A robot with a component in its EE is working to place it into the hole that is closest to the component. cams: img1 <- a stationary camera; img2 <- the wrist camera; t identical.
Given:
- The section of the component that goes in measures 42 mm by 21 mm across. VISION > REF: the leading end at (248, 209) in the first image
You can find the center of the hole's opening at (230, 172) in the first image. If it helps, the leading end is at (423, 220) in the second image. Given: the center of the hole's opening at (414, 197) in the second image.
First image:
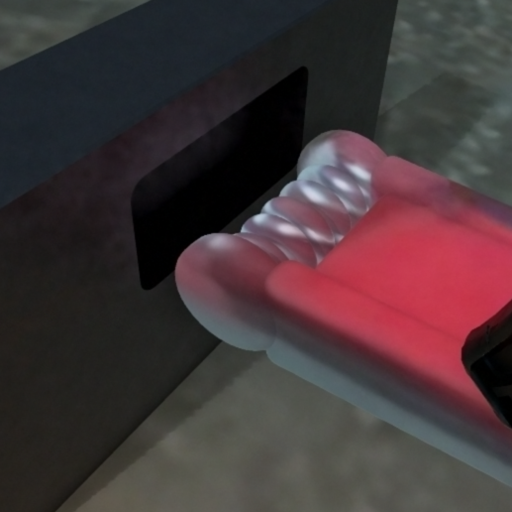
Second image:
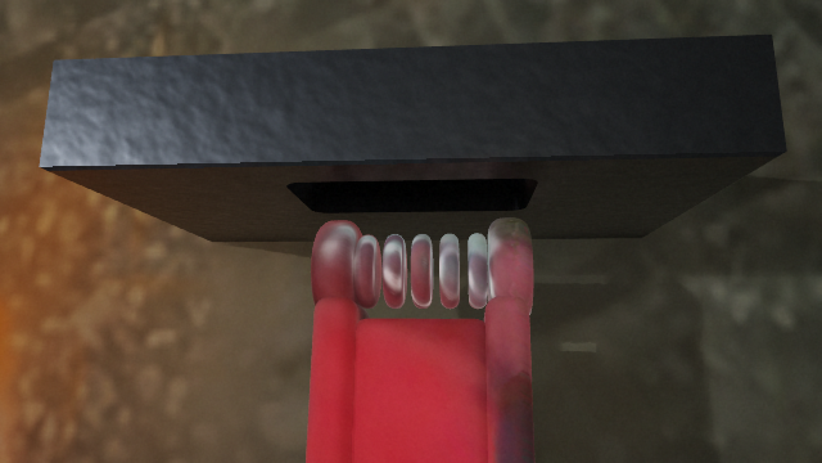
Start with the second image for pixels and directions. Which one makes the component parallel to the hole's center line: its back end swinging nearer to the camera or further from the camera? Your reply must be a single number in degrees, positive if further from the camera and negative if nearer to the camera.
4
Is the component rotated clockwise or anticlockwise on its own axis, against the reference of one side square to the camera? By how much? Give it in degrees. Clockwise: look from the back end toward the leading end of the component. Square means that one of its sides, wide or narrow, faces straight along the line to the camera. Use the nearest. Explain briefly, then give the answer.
Across its leading end, its midline runs from (325, 222) to (525, 219)
Square to the camera, that would run from (324, 220) to (524, 221)
So it's rolled about 5° anticlockwise
=> anticlockwise, 5 degrees
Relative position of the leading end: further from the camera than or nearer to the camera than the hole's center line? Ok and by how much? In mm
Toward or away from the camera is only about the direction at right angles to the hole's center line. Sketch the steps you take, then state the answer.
The second image: leading end at (423, 220), hole at (414, 197)
The first image: leading end at (248, 209), hole at (230, 172)
Let g be the gap along the axis, d the offset away from the second image's camera, and s the offset to the right in the second image
s ≈ 2.0 mm
In the second image it looks 4.7 mm out along the axis: 0.97 g + 0.25 d = 4.7
In the first image it looks 4.6 mm across the axis (down is positive): 0.73 d - 0.69 s = 4.6
Solving: g = 2.7 mm, d = 8.2 mm
=> further, 8.2 mm
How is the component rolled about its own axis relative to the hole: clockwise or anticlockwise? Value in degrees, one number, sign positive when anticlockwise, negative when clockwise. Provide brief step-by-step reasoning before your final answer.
Across its leading end, its midline runs from (325, 222) to (525, 219)
Matched to the hole, that would run from (325, 221) to (525, 220)
So it's rolled about 1° anticlockwise
=> 1
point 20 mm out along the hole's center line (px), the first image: (330, 223)
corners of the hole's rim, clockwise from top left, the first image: (128, 186), (309, 60), (300, 162), (142, 297)
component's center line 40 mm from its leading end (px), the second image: (422, 425)
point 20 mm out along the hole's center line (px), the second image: (413, 302)
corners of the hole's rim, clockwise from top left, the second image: (281, 182), (540, 178), (524, 210), (314, 213)
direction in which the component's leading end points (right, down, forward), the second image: [0.01, -0.97, 0.26]
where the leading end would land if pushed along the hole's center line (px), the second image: (423, 207)
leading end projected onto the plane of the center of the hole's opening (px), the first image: (235, 203)
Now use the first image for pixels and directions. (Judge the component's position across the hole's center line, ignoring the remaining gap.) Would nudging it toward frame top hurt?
No
